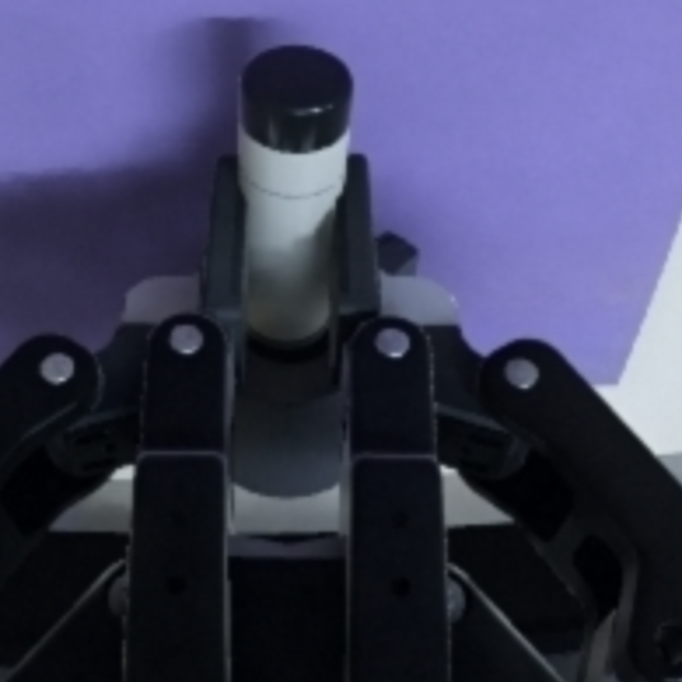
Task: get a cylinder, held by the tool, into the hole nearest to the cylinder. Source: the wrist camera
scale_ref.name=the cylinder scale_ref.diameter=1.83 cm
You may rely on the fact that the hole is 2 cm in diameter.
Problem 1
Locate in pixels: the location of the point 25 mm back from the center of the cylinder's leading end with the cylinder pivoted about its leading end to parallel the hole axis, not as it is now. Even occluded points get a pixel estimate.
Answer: (288, 221)
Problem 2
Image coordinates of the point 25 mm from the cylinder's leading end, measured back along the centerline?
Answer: (289, 229)
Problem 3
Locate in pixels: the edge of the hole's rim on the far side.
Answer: (289, 290)
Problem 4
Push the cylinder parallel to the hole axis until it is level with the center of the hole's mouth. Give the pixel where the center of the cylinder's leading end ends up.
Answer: (285, 317)
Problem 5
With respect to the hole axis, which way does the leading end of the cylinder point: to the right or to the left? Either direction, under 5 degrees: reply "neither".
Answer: neither
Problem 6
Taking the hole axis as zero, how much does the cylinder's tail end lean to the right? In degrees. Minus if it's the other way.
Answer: +1
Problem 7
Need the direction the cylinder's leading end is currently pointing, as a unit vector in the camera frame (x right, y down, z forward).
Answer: [-0.06, 0.72, 0.69]
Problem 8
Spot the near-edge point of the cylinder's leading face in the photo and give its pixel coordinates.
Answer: (284, 350)
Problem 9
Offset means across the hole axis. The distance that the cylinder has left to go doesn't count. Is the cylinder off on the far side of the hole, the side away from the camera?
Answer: Yes
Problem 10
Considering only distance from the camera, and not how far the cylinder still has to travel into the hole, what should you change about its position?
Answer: Move it closer to the camera
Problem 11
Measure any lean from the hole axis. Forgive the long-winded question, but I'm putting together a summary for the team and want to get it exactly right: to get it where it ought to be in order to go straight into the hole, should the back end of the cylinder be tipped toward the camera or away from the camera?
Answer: Away
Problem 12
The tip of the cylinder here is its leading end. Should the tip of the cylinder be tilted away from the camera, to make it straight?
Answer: No
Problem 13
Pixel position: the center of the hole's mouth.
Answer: (288, 325)
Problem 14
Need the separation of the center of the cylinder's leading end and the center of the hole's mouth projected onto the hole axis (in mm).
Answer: 0.9
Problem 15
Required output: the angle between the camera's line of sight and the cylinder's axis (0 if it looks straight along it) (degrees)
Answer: 38
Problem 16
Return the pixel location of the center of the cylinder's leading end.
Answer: (285, 314)
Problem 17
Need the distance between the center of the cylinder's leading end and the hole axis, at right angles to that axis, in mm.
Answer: 2.4
